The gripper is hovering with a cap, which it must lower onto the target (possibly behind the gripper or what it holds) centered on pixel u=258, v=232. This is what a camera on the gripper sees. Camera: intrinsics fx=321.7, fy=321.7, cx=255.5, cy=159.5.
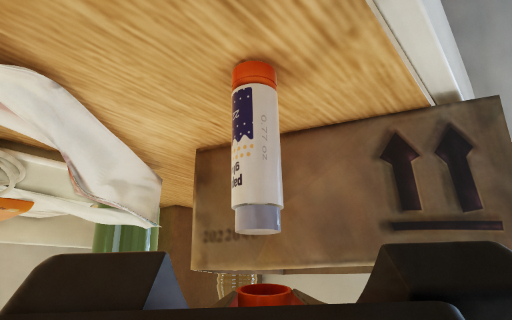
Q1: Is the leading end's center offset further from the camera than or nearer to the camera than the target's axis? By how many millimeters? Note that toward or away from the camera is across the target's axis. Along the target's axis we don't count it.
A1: Hard to tell from this view: probably between 5.0 mm further and 21.0 mm further. A closer look or another angle would help.

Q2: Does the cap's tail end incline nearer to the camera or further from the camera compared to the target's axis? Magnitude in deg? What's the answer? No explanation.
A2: Further, 10 deg

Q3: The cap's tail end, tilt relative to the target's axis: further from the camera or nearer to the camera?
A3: Further
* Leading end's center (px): (264, 289)
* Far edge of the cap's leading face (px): (263, 283)
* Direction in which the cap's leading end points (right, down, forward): [-0.01, -0.99, 0.17]
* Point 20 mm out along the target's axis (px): (258, 276)
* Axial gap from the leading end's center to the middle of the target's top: 25.8 mm
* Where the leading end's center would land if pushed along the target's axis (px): (263, 234)
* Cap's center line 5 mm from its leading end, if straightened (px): (264, 300)
